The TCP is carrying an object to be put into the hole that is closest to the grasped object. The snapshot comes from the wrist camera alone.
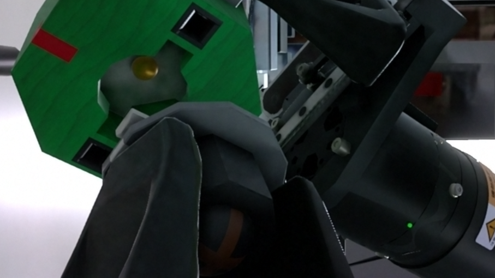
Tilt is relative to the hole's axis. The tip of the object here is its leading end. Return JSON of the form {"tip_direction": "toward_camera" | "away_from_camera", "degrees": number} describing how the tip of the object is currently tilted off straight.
{"tip_direction": "away_from_camera", "degrees": 2}
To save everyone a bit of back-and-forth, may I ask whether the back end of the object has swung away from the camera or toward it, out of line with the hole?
Toward
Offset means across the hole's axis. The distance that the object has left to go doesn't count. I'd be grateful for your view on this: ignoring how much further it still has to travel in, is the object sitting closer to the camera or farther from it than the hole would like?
closer
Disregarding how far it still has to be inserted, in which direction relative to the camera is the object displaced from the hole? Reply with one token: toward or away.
toward
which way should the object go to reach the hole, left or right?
left
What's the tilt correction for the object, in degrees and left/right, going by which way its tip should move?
7° right
